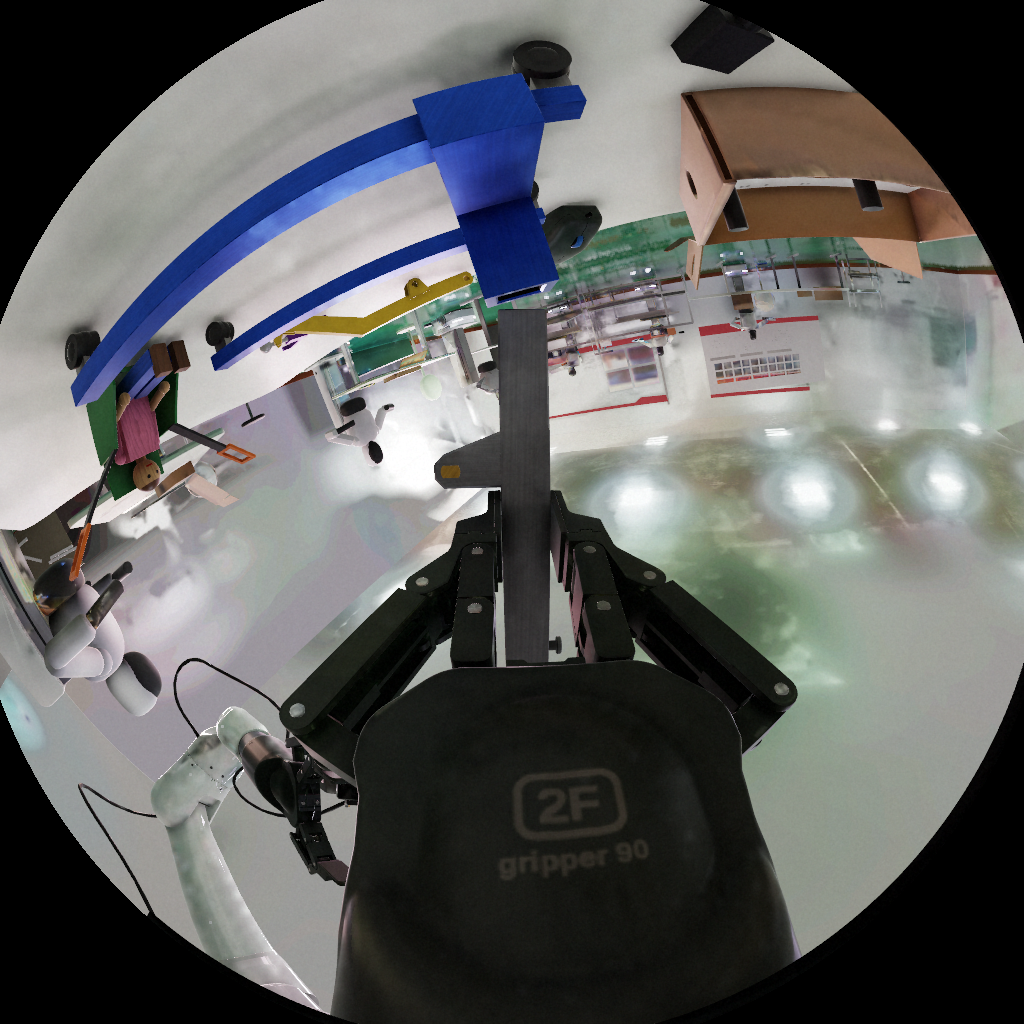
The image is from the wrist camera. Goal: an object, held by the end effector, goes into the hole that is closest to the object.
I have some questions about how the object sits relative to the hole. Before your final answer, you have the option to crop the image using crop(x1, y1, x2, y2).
crop(380, 220, 660, 500)
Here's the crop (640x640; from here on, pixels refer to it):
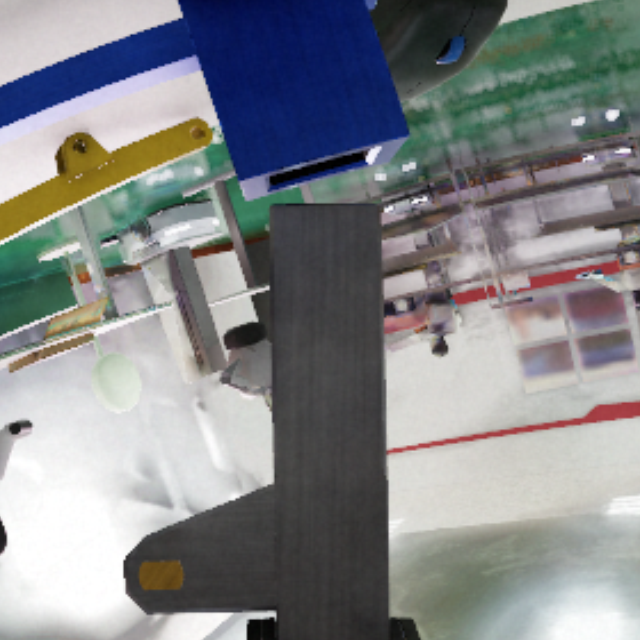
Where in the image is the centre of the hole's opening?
(321, 169)
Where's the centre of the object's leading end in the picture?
(322, 219)
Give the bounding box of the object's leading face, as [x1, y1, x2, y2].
[268, 202, 380, 236]
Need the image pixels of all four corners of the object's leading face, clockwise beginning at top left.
(268, 202), (380, 202), (370, 236), (270, 236)
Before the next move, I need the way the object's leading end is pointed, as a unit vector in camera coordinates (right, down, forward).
[-0.02, -0.98, -0.18]
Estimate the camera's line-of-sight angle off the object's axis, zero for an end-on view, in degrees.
70°
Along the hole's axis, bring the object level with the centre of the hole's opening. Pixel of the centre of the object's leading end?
(306, 169)
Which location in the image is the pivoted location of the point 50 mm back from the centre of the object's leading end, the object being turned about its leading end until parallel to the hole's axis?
(394, 461)
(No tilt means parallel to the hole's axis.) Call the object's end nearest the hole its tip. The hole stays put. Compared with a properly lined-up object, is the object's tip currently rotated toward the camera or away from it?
The tip is rotated 16° away from the camera.
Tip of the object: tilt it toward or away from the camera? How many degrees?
Toward, 16°
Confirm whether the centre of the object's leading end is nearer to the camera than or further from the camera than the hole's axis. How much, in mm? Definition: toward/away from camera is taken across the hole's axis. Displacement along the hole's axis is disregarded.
Can't tell exactly from this view: somewhere between 14.0 mm nearer and 1.0 mm further. A closer look or another angle would help.
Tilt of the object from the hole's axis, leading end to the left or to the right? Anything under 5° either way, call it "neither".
Right
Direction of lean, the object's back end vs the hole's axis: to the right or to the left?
Left
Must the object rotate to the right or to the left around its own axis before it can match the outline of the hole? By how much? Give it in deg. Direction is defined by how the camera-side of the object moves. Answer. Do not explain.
Left, 2°
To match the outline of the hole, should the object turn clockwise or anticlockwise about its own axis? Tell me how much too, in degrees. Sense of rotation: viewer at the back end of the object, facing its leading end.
Anticlockwise, 2°
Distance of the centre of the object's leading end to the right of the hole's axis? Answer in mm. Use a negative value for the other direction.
-2.6
